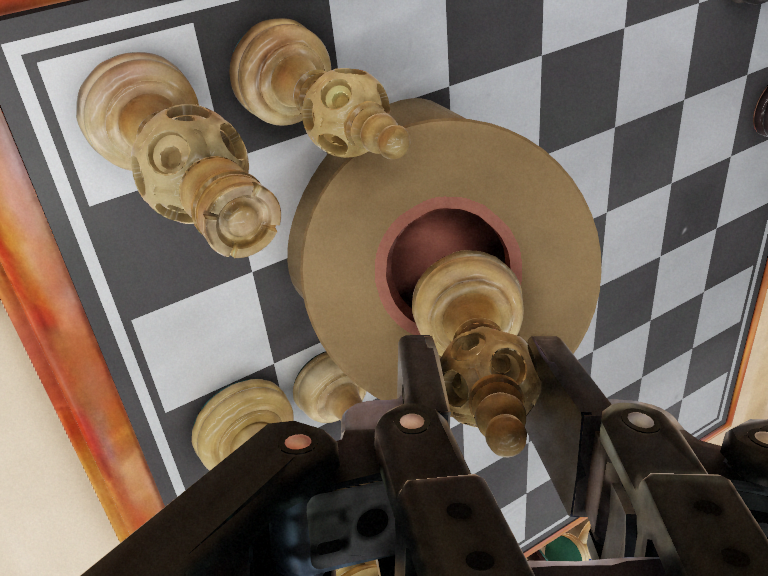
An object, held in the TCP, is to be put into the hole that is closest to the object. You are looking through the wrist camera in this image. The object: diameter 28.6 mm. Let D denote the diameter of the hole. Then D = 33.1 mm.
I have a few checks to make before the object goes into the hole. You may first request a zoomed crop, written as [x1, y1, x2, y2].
[320, 130, 680, 490]
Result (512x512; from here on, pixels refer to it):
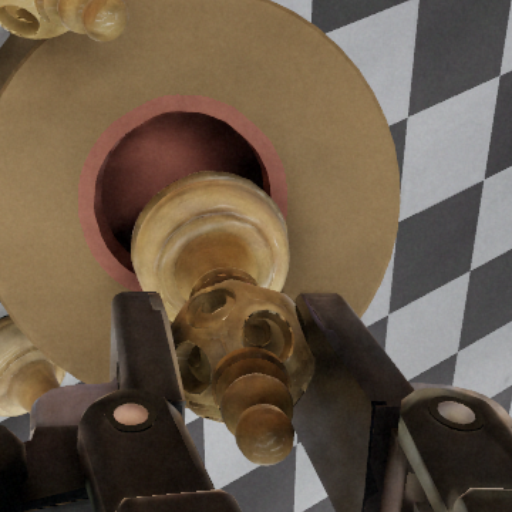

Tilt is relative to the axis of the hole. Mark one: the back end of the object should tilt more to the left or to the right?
left

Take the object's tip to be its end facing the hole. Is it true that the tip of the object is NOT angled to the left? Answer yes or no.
no

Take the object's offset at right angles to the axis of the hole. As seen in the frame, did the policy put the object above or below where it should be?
Below

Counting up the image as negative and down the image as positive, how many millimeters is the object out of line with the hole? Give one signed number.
+7.5 mm

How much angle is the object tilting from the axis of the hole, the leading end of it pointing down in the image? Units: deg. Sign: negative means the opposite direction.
-13.8

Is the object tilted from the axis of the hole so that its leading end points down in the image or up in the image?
up

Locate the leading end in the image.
(209, 244)

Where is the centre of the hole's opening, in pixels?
(182, 200)

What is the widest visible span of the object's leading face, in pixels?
157 px

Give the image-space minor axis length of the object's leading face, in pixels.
145 px

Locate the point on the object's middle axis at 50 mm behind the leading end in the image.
(249, 375)

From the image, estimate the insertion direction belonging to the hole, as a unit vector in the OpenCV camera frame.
[0.09, -0.11, 0.99]

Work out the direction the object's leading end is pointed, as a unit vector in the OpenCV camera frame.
[-0.01, -0.35, 0.94]

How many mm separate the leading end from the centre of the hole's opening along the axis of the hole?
Can't tell exactly from nearly end-on: about 0 to 17 mm. A look from the side would help.

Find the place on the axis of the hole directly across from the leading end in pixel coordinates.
(182, 203)

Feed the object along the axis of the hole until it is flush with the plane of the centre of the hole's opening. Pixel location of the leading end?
(208, 240)
